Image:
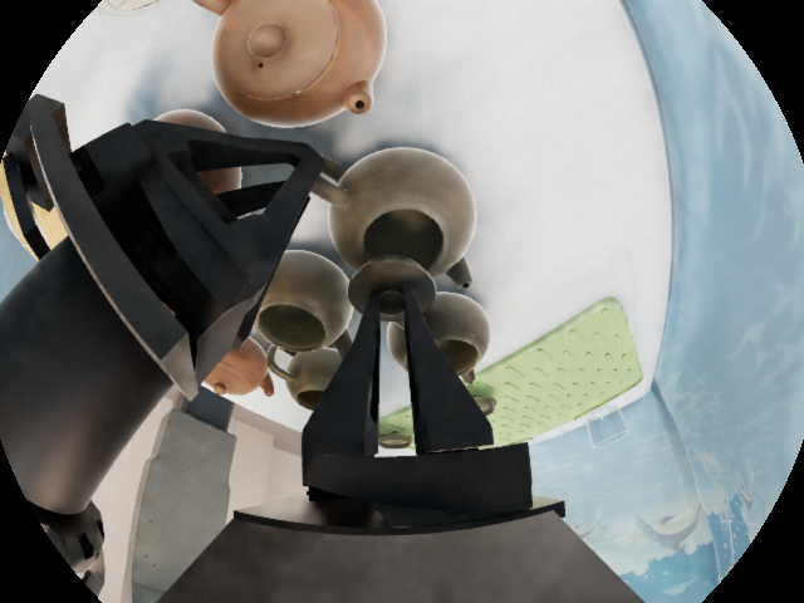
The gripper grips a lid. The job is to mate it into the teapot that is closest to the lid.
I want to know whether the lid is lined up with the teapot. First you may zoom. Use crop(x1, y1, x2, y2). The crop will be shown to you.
crop(320, 180, 530, 390)
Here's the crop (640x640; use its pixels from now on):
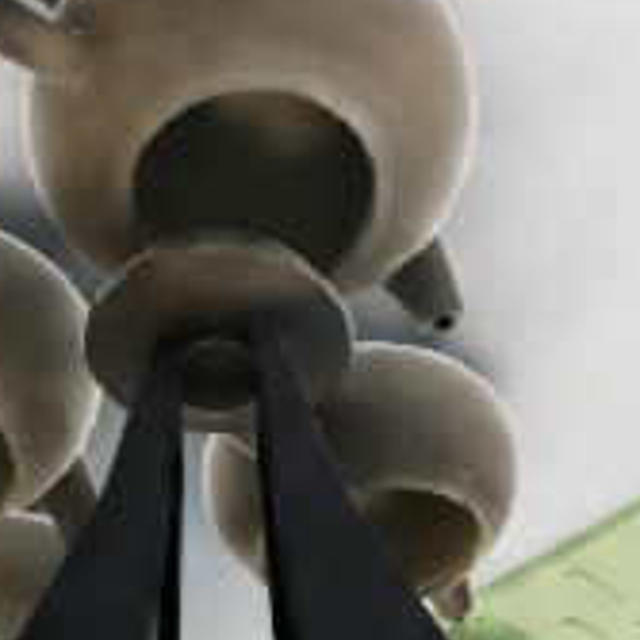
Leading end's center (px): (217, 307)
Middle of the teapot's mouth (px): (252, 200)
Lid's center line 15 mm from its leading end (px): (217, 374)
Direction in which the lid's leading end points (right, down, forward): [-0.03, -0.76, 0.65]
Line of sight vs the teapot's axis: 33.7°
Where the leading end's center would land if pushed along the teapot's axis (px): (217, 295)
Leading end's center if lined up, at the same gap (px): (253, 210)
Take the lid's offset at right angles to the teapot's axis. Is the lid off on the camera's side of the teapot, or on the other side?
the other side
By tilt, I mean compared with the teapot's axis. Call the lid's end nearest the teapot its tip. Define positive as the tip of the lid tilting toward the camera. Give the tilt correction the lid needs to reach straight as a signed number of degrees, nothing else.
-5.0
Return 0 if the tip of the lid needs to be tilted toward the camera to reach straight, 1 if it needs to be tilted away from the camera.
1
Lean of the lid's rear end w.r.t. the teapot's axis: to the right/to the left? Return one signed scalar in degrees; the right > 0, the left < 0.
0.0
